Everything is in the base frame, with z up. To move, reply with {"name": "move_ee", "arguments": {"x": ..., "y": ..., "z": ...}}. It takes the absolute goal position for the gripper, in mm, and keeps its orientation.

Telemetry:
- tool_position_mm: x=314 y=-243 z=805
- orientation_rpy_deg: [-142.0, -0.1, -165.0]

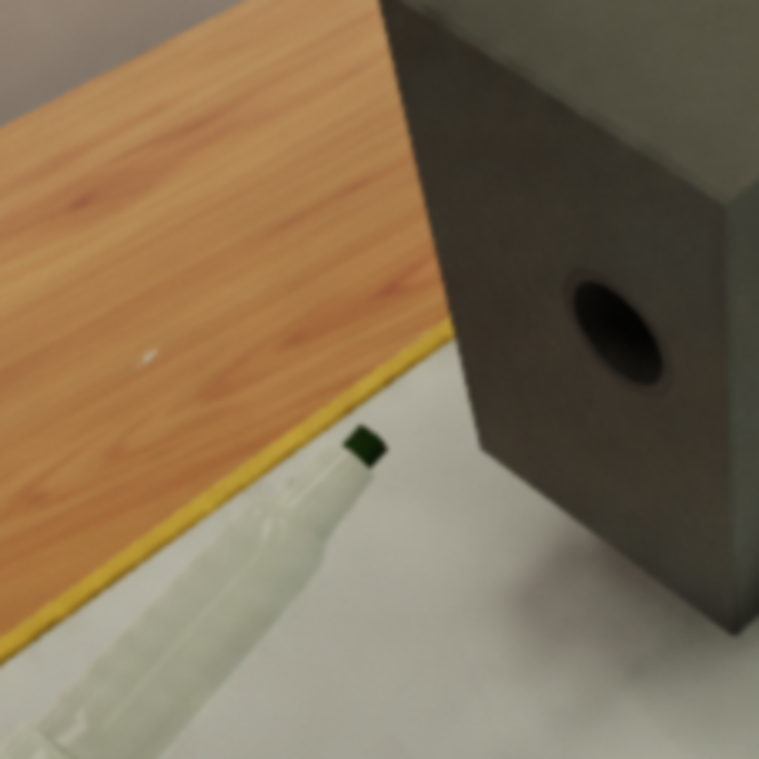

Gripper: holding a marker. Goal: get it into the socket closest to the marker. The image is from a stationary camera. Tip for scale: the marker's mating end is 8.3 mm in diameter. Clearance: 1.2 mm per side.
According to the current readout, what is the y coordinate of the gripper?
-243 mm
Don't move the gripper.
{"name": "move_ee", "arguments": {"x": 314, "y": -243, "z": 805}}
